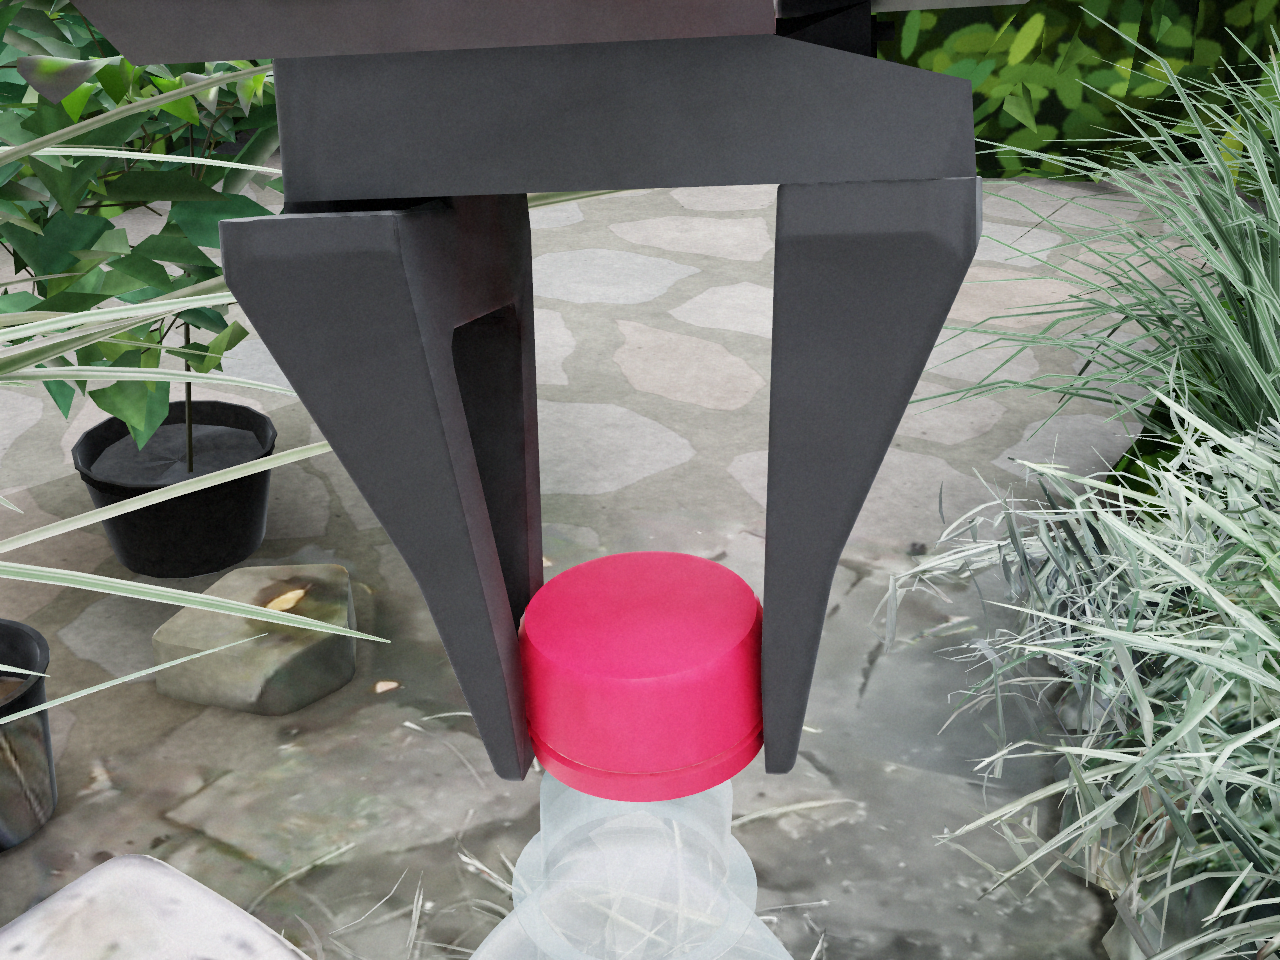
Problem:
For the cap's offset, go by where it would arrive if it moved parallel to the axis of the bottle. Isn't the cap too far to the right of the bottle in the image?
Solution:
Yes

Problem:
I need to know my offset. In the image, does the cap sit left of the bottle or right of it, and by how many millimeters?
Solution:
Right of it, 1.4 mm

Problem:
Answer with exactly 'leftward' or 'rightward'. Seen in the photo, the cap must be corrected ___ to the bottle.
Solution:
leftward

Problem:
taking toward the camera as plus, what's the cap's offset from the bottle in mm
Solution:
-7.4 mm

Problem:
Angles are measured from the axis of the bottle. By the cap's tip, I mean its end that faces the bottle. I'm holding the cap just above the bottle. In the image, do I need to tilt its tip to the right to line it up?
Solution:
No
